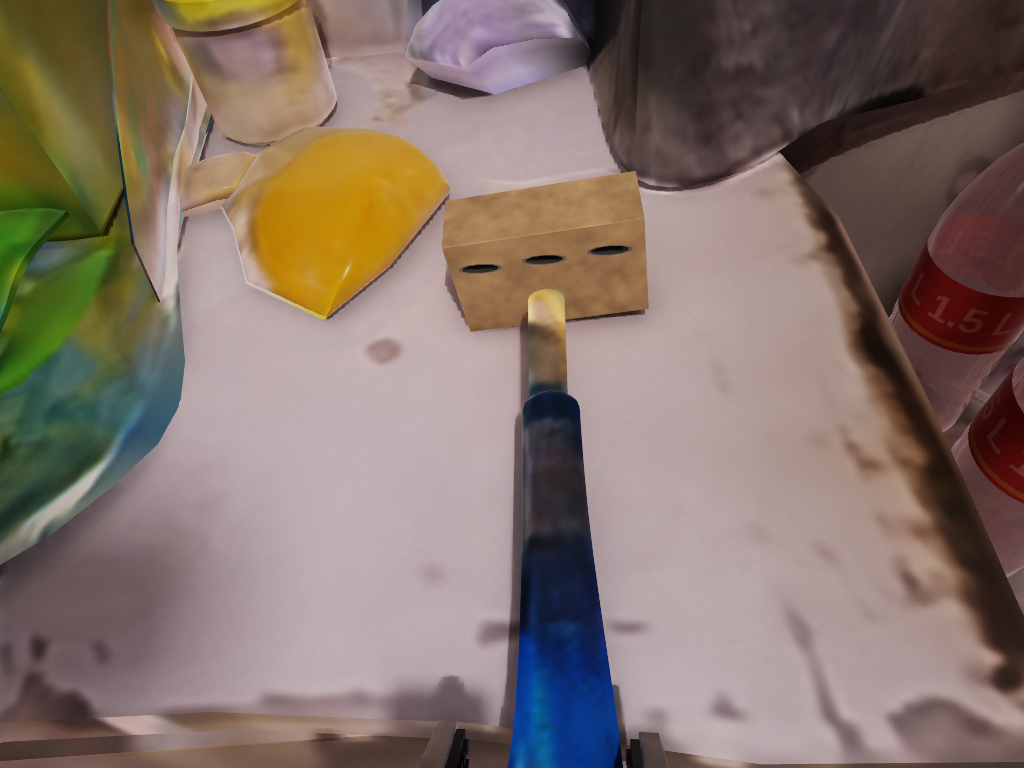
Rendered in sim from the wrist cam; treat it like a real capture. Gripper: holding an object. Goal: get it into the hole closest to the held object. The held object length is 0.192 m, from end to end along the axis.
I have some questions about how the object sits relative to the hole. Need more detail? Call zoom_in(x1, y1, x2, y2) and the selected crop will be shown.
zoom_in(480, 240, 620, 380)
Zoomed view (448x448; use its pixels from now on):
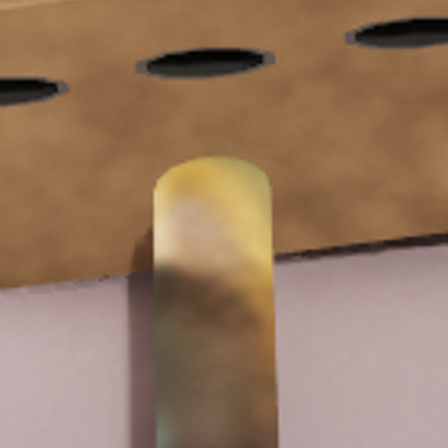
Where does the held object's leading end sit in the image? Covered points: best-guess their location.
x=211, y=157
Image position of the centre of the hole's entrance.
x=205, y=63
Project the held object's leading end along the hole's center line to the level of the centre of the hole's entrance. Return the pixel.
x=206, y=68
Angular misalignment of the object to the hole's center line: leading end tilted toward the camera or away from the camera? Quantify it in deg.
toward, 2°
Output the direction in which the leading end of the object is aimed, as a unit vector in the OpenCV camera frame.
[0.01, -0.80, 0.60]
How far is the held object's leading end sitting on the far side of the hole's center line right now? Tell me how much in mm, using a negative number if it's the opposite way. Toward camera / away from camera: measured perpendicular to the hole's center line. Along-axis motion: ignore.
0.9
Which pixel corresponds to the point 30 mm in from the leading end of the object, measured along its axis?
x=216, y=364
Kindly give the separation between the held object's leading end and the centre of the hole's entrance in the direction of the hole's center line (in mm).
14.9 mm
